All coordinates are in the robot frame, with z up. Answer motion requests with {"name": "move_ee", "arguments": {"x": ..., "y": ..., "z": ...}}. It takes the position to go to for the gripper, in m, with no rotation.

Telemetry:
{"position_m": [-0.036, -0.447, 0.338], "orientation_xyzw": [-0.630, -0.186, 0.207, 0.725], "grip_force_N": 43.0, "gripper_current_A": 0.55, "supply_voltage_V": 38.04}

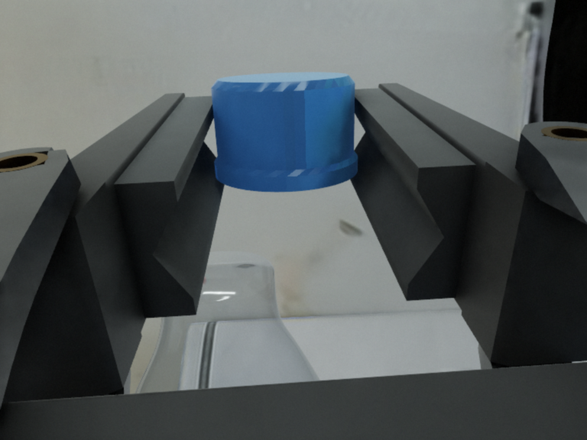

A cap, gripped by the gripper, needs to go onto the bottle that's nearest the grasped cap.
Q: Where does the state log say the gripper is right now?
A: [-0.036, -0.447, 0.338]
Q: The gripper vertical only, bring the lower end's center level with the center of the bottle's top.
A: {"name": "move_ee", "arguments": {"x": -0.036, "y": -0.447, "z": 0.317}}
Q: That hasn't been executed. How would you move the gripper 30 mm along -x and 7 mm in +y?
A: {"name": "move_ee", "arguments": {"x": -0.066, "y": -0.440, "z": 0.338}}
